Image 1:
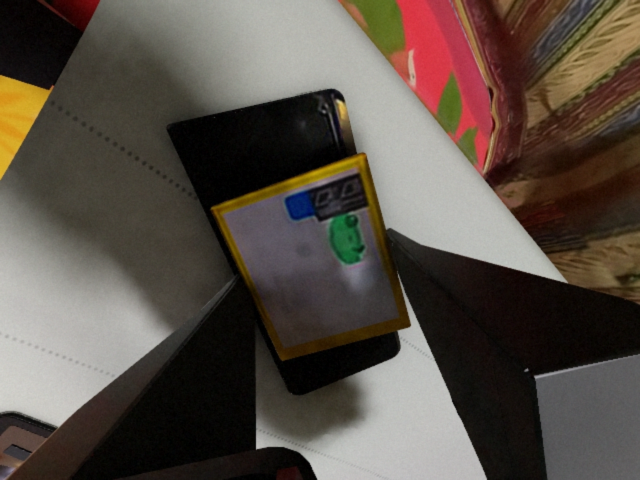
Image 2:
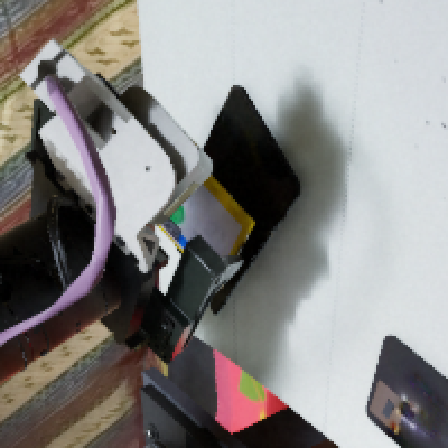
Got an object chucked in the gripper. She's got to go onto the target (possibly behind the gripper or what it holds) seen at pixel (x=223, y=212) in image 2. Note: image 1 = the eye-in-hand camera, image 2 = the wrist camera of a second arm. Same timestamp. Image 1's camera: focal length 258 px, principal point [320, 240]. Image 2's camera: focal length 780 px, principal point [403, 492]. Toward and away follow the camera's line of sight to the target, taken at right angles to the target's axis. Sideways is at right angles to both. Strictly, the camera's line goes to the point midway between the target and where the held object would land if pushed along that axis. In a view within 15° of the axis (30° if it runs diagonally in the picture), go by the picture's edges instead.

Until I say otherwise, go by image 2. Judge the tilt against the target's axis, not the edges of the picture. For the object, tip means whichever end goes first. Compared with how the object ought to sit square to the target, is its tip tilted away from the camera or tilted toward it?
Away from the camera
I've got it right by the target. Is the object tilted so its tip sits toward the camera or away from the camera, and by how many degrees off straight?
Tip away from the camera, 2°
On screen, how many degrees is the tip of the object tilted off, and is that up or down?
13°, up
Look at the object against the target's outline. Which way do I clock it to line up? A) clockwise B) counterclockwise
A
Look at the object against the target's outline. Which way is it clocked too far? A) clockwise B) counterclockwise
B
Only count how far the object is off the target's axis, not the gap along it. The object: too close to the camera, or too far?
Too far
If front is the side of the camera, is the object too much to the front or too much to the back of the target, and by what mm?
Too much to the back, 5.5 mm.
